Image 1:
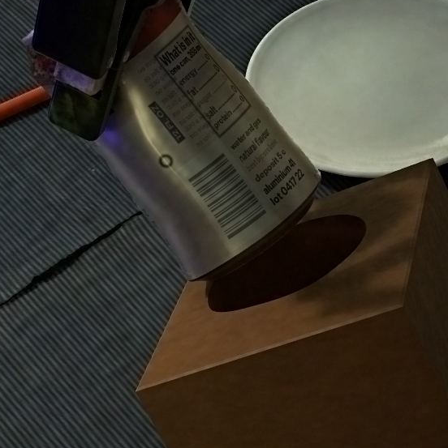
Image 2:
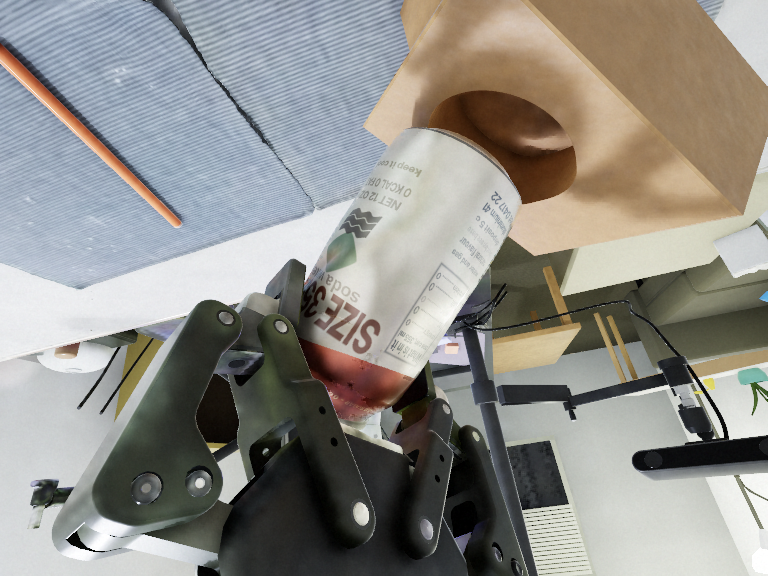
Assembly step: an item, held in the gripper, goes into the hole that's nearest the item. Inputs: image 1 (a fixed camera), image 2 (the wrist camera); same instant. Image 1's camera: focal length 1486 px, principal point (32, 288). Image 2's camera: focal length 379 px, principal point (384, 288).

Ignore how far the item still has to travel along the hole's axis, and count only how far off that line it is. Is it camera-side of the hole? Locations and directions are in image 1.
No.
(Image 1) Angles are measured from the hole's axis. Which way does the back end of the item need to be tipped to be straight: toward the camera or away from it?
The back end needs to be tipped toward the camera.
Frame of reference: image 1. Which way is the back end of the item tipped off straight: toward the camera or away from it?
The back end is tipped away from the camera.
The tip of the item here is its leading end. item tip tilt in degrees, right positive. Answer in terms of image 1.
11
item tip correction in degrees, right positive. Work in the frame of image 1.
-11
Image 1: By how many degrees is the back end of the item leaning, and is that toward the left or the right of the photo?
11°, toward the left.
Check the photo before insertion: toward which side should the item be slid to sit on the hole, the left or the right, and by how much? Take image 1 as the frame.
The right, 3.9 mm
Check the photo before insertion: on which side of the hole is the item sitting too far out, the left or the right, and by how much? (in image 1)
The left, 3.9 mm
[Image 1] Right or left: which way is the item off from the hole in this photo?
It's off to the left.
